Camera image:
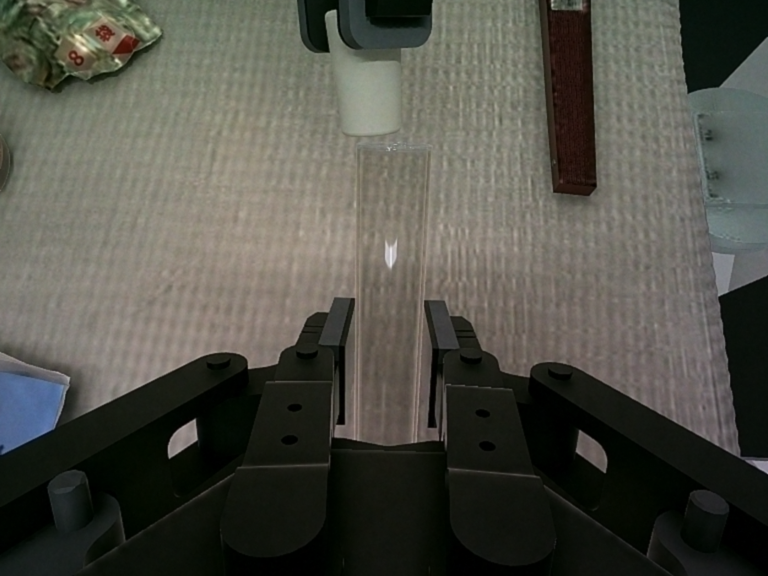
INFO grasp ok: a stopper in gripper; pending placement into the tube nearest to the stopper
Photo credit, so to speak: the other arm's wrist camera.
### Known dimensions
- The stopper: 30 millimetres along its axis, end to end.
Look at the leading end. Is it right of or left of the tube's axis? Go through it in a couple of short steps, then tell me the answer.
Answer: Leading end at (371, 132), tube at (394, 144)
Gap along the axis ≈ 2.3 mm
Pushed straight in, it lands at (371, 141)
Its miss has a component of 23.1 px left
Scale that way ≈ 3.71 px/mm
Offset = 23.1 / 3.71 = 6.2 mm
Answer: Left
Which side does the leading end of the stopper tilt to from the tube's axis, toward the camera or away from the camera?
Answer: Away
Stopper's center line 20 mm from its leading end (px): (365, 53)
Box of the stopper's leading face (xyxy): [341, 128, 401, 137]
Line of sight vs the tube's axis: 86 degrees
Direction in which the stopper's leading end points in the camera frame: [0.06, 0.91, 0.41]
